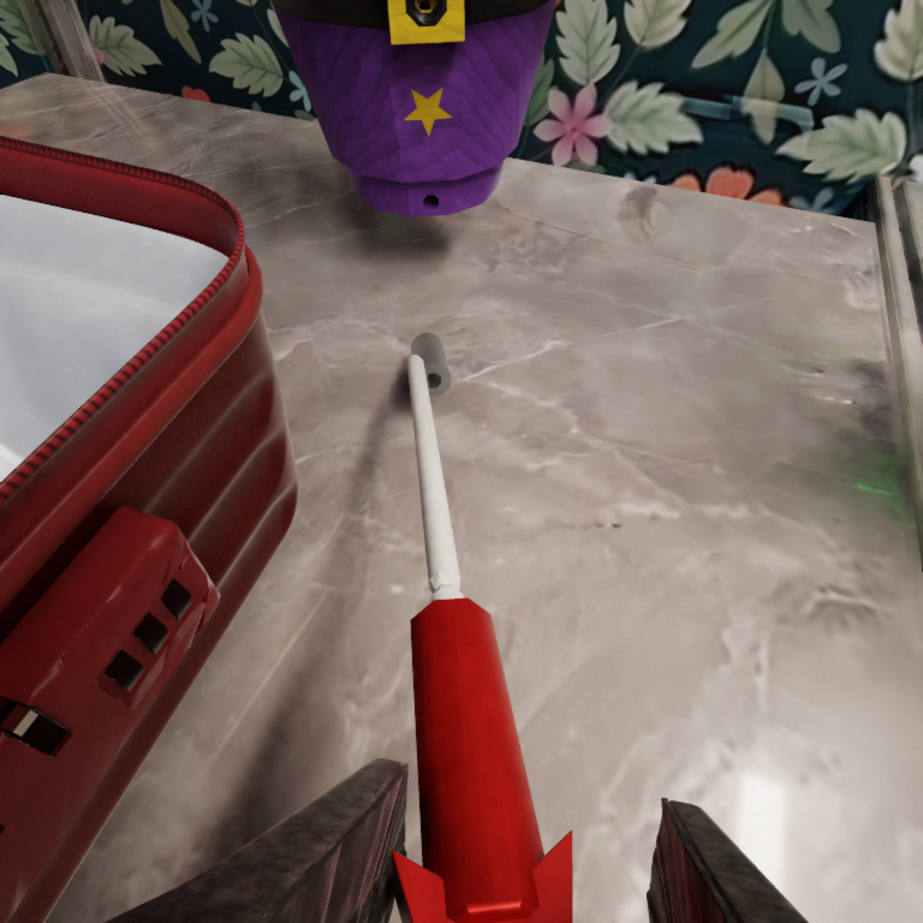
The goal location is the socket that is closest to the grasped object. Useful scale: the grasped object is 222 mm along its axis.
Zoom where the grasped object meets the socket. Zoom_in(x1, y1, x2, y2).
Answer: zoom_in(350, 280, 480, 410)
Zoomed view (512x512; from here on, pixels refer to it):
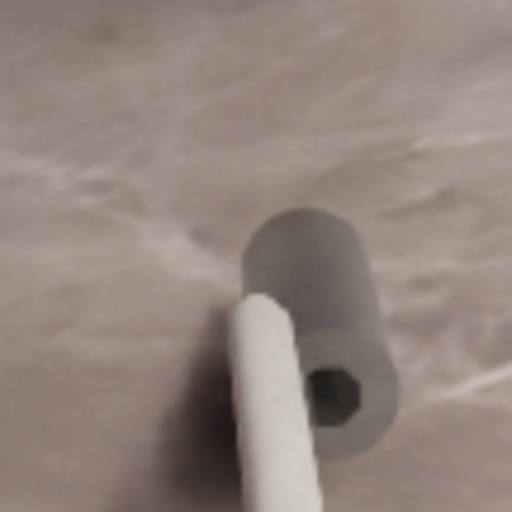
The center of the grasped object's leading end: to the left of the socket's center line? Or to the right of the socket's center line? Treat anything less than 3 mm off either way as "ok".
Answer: left
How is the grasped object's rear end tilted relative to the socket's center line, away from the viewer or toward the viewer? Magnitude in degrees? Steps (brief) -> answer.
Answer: If it were straight, the grasped object would be seen about 22° from end-on
It's seen about 18° from end-on
Its rear end leans 22 - 18 = 4° toward the viewer, so its leading end points away from the viewer
Final answer: 4° toward
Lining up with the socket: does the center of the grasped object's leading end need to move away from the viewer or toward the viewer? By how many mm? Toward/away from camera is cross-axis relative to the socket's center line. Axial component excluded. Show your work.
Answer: Leading end at (255, 302), socket at (329, 397)
Gap along the axis ≈ 3.3 mm
Pushed straight in, it lands at (254, 290)
Its miss has a component of 117.3 px toward the viewer
Scale that way ≈ 9.06 px/mm
Offset = 117.3 / 9.06 = 12.9 mm
Final answer: 12.9 mm away
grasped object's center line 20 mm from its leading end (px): (264, 370)
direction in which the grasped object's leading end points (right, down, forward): [-0.11, -0.47, 0.88]
